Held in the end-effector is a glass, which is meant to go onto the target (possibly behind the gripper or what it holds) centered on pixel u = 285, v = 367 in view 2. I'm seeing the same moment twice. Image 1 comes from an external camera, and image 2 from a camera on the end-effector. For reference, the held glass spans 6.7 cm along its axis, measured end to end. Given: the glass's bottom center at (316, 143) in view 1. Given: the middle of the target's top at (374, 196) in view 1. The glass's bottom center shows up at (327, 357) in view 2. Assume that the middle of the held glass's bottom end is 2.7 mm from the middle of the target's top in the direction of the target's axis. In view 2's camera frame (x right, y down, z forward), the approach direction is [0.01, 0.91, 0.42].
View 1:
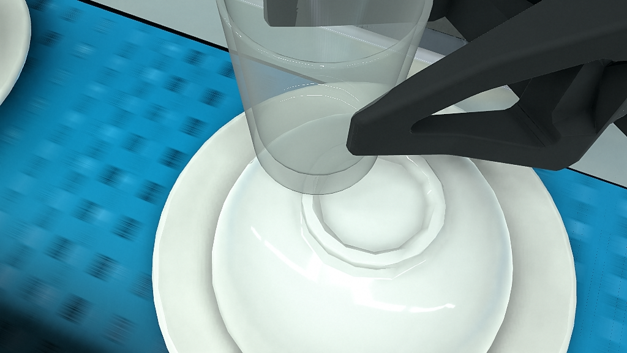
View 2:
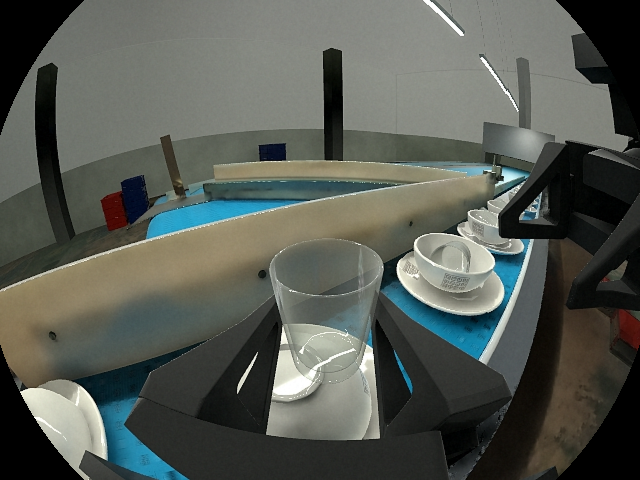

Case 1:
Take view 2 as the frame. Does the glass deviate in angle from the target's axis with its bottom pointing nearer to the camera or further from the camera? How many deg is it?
0°
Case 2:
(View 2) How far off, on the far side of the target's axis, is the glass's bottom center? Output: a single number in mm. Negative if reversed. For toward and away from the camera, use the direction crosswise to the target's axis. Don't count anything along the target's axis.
3.4
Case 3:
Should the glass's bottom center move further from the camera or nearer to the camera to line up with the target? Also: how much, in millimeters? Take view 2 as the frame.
3.4 mm nearer
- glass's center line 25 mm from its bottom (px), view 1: (318, 96)
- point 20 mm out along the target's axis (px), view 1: (382, 163)
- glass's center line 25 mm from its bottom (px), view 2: (327, 329)
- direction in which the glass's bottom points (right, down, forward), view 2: [0.03, 0.91, 0.42]
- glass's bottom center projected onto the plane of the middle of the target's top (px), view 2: (327, 360)
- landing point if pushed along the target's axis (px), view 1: (316, 147)
